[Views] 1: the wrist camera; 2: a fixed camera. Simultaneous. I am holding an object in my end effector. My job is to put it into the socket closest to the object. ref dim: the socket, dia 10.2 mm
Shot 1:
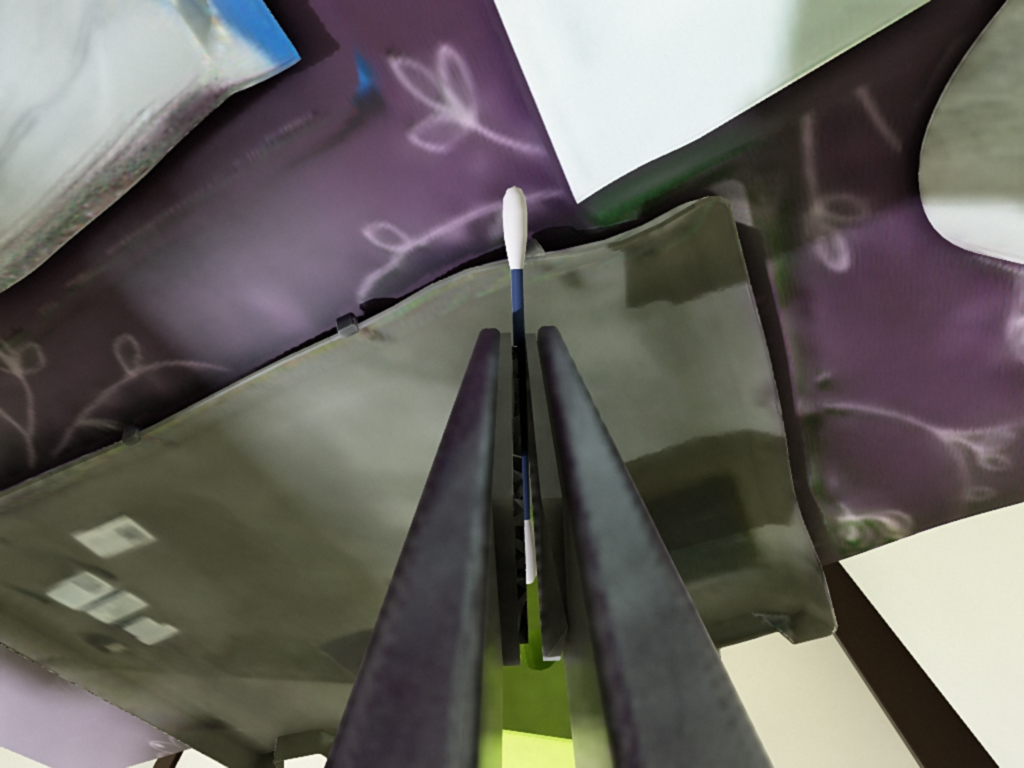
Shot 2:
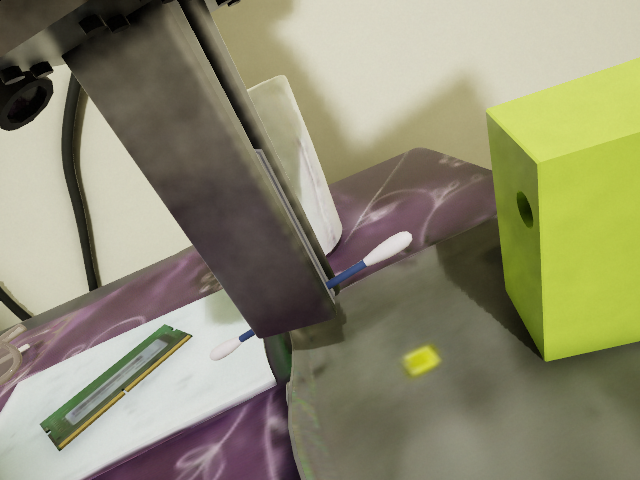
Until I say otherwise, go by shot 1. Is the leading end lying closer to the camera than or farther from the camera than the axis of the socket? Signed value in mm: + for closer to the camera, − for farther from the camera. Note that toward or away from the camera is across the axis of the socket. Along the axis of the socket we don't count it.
2.2

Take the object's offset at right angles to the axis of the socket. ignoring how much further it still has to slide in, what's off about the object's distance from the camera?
it's too close

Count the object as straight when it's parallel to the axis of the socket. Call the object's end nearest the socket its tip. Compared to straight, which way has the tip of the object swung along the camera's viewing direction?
Toward the camera

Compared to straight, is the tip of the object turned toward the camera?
Yes

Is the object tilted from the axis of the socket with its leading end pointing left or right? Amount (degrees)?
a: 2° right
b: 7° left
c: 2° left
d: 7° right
b

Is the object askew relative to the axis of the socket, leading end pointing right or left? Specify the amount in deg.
7° left
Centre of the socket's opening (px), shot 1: (539, 648)
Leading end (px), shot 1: (527, 582)
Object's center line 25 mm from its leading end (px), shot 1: (523, 471)
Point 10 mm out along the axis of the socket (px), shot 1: (535, 625)
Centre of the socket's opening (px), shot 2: (524, 209)
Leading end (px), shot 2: (411, 234)
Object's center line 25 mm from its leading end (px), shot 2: (338, 279)
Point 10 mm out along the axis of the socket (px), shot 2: (484, 221)
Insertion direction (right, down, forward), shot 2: [0.94, -0.28, -0.19]
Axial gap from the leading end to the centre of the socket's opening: 28.7 mm
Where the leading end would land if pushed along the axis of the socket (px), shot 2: (523, 202)
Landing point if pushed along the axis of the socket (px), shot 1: (540, 657)

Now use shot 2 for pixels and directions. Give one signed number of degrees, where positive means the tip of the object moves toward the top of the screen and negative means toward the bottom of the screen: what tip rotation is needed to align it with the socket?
-15

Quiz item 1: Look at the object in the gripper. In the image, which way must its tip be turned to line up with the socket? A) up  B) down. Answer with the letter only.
B
